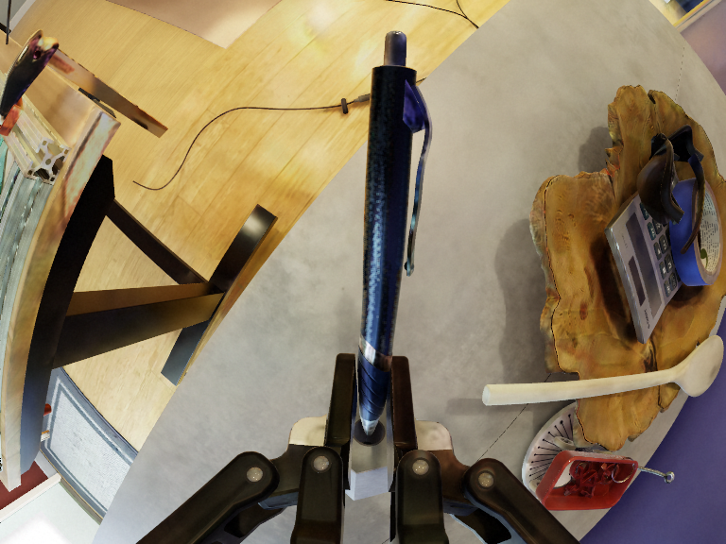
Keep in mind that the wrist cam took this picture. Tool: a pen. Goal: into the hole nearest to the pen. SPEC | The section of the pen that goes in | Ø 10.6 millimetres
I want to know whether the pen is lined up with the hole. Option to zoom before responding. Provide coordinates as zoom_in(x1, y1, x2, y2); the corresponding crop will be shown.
zoom_in(330, 370, 440, 480)
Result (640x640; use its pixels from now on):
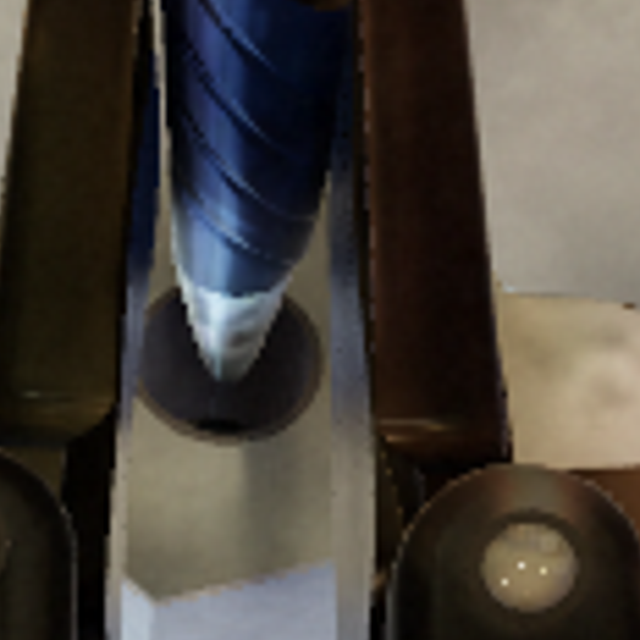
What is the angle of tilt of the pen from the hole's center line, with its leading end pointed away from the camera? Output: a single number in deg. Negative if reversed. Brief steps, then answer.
Leading end at (227, 367)
30 mm back along its center line: (251, 108)
If it were straight, that would be at (255, 155)
The difference has a component of 49.5 px away from the camera
At about 12.75 px/mm, that's 49.5 / 12.75 = 3.9 mm
Its back end leans asin(3.9 / 30) = 7° that way, so its leading end points towards the camera
So: -7
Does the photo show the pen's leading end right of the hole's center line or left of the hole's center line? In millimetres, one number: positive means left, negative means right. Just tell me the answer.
-0.3
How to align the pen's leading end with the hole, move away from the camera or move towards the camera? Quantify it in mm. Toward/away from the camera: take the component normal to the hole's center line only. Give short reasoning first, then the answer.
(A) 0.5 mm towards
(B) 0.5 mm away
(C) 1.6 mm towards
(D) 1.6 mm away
Leading end at (227, 367), hole at (225, 357)
Gap along the axis ≈ 1.5 mm
Pushed straight in, it lands at (226, 376)
Its miss has a component of 18.1 px towards the camera
Scale that way ≈ 11.28 px/mm
Offset = 18.1 / 11.28 = 1.6 mm
So: D
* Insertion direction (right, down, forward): [-0.04, 0.83, 0.56]
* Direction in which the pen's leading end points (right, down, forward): [-0.04, 0.89, 0.45]
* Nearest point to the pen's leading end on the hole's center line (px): (226, 348)
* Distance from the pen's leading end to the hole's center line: 1.6 mm
